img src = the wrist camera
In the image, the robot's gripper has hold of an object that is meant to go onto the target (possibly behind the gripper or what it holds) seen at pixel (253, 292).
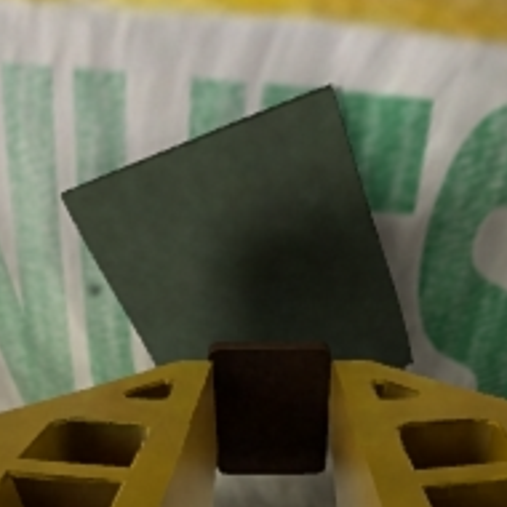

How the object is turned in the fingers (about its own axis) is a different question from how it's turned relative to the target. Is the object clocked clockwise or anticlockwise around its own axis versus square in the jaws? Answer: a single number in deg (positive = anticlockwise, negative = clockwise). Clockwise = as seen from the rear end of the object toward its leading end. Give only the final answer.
0
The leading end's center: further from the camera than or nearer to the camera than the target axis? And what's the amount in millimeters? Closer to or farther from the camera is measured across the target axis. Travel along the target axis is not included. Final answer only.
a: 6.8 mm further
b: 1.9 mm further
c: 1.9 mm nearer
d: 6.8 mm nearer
b
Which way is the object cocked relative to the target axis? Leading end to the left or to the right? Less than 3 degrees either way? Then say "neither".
neither
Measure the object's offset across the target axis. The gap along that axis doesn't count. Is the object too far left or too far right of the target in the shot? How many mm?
Right, 3.0 mm
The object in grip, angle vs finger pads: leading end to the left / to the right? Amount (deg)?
Hard to tell from this view: probably between 8 degrees left and 35 degrees right. I'd look again from closer, or from another side.
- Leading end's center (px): x=270, y=408
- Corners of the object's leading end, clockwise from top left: x=207, y=340, x=330, y=339, x=325, y=465, x=218, y=466
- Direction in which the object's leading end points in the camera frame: [0.00, -0.33, 0.94]
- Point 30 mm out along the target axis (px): x=248, y=418
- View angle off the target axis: 35 degrees
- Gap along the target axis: 26.0 mm
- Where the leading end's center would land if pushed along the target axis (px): x=271, y=301
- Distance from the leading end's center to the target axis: 3.6 mm
